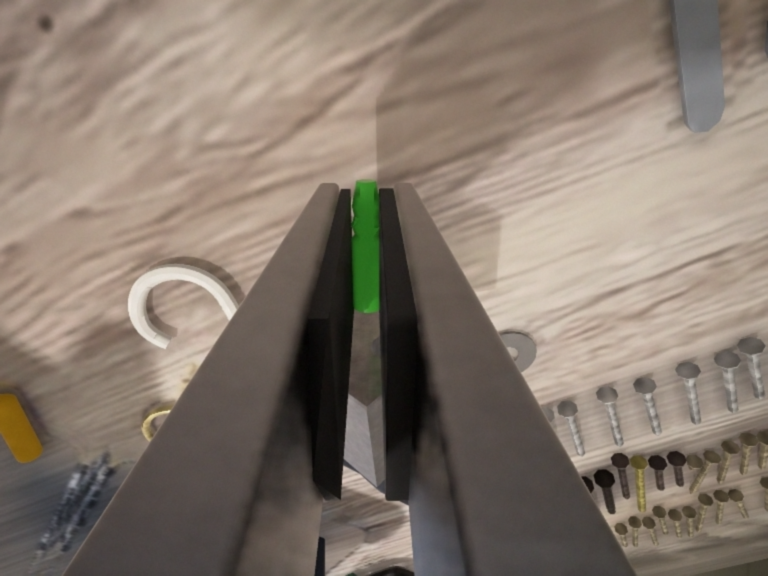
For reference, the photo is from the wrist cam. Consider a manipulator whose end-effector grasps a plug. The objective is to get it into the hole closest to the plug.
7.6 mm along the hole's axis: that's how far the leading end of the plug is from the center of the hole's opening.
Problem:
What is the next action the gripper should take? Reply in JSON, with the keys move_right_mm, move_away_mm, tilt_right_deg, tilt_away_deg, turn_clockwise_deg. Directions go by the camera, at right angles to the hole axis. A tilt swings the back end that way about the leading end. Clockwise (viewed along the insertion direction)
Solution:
{"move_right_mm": 4.3, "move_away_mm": -5.6, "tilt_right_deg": -5, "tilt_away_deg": -9, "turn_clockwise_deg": 0}
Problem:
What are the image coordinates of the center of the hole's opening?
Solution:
[390, 346]
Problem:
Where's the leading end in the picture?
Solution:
[367, 306]
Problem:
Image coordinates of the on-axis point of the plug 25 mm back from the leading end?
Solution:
[366, 195]
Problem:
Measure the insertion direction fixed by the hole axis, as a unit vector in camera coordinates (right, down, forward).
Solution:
[0.07, 0.84, 0.54]
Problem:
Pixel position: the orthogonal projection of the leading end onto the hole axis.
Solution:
[388, 319]
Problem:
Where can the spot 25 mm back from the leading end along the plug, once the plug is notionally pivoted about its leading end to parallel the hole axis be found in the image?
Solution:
[356, 201]
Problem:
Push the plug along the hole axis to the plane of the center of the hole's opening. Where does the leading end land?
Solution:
[370, 332]
